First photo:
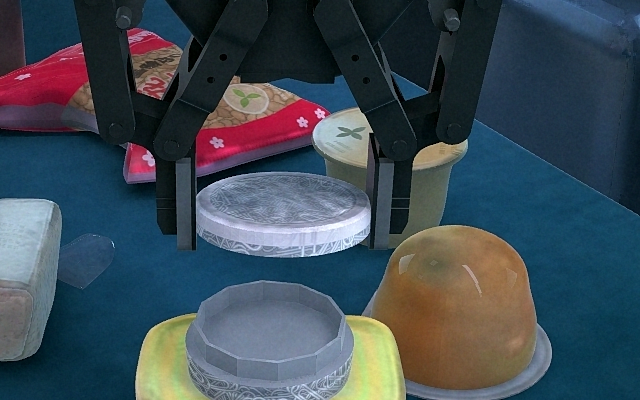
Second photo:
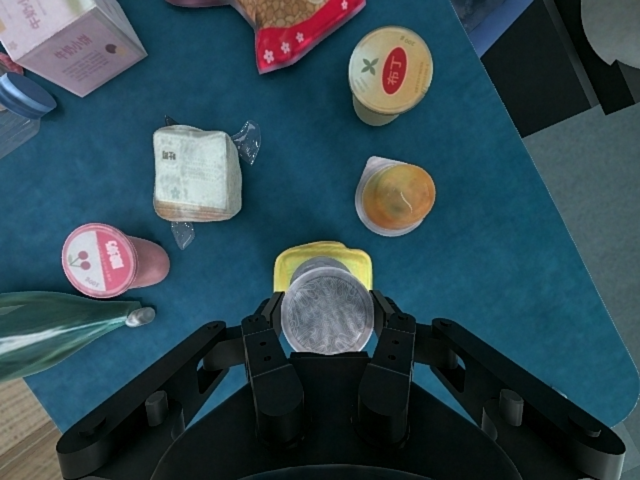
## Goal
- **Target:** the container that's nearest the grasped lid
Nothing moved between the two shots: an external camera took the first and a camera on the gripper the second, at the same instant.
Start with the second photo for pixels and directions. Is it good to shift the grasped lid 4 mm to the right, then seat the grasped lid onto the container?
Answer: No. That move goes the wrong way. Tilt the grasped lid's back end 8 degrees further from the camera, pivoting on its leading end. Shift the grasped lid 4 mm to the left. Then slide it straight on.
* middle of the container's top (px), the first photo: [270, 319]
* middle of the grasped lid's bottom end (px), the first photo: [282, 224]
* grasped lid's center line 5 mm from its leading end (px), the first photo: [283, 211]
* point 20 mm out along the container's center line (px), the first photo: [270, 272]
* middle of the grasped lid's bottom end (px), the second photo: [327, 311]
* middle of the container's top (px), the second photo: [322, 292]
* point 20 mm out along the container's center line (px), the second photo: [321, 301]
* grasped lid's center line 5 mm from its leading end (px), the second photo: [327, 313]
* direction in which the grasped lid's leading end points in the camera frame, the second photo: [0.02, 0.07, 1.00]
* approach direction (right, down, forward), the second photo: [0.02, -0.08, 1.00]
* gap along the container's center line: 40 mm
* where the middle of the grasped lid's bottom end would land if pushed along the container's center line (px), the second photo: [326, 292]
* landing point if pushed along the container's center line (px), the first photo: [281, 318]
